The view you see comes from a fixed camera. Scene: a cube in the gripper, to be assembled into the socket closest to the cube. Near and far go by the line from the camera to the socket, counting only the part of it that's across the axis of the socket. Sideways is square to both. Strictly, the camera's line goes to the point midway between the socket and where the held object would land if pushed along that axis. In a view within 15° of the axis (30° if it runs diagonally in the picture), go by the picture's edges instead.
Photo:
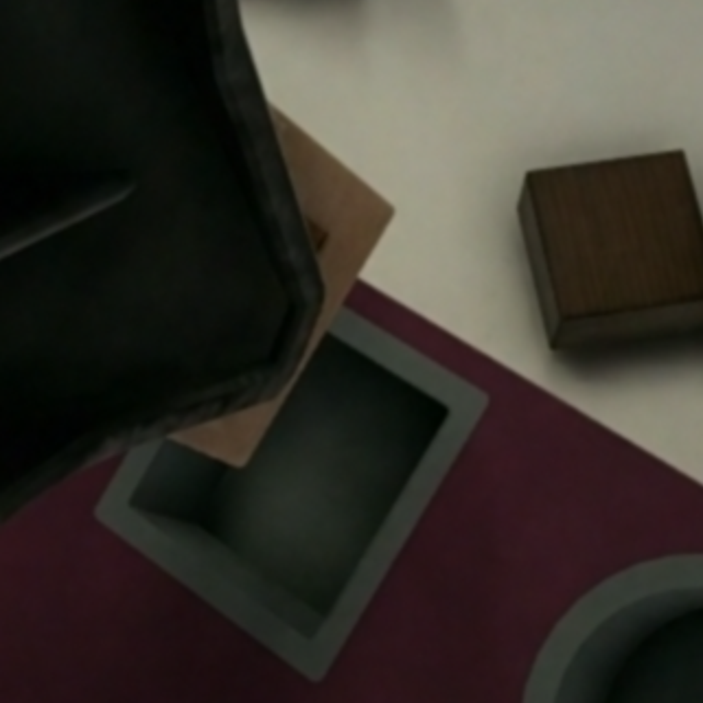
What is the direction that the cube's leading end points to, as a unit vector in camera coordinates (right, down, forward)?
[0.40, 0.22, 0.89]
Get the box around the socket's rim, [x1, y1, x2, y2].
[125, 285, 451, 642]
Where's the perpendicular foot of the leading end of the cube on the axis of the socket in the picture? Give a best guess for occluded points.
(142, 408)
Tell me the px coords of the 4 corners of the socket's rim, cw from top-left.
(254, 285), (451, 408), (311, 642), (125, 504)
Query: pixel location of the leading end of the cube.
(213, 276)
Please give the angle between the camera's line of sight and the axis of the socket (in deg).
31
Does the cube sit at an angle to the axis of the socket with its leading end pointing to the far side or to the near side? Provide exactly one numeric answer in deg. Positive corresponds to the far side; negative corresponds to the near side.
1
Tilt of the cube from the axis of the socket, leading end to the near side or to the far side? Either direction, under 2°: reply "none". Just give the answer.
none
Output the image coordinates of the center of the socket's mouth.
(282, 458)
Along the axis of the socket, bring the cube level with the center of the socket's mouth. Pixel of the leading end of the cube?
(343, 343)
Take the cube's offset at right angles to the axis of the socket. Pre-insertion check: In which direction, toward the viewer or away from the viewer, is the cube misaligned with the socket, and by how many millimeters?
Toward the viewer, 1.5 mm
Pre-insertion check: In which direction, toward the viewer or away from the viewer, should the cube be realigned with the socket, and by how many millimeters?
Away from the viewer, 1.5 mm
